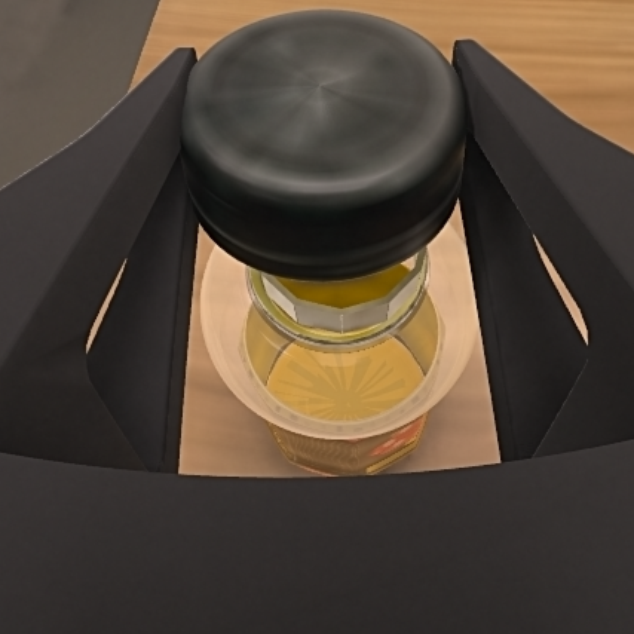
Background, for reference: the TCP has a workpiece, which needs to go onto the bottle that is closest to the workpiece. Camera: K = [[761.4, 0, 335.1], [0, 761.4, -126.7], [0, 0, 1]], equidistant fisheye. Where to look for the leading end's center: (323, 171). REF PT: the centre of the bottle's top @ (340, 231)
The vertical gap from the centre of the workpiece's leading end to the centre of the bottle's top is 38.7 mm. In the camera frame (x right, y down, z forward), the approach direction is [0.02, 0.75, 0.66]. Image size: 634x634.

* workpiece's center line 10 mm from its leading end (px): (321, 126)
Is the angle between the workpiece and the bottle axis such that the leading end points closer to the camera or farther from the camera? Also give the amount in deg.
14° closer
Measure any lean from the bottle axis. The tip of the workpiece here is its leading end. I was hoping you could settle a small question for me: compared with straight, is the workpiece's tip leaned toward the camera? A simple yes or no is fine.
Yes
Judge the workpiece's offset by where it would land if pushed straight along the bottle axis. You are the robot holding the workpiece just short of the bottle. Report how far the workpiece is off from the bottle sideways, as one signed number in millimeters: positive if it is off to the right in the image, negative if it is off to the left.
-2 mm
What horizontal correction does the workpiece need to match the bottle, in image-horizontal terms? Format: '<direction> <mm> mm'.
right 2 mm
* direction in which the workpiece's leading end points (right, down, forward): [0.02, 0.89, 0.45]
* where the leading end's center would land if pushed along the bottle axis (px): (330, 257)
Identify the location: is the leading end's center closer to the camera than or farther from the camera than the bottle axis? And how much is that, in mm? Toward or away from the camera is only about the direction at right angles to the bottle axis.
5 mm closer
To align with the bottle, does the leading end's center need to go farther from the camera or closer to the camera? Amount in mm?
5 mm farther
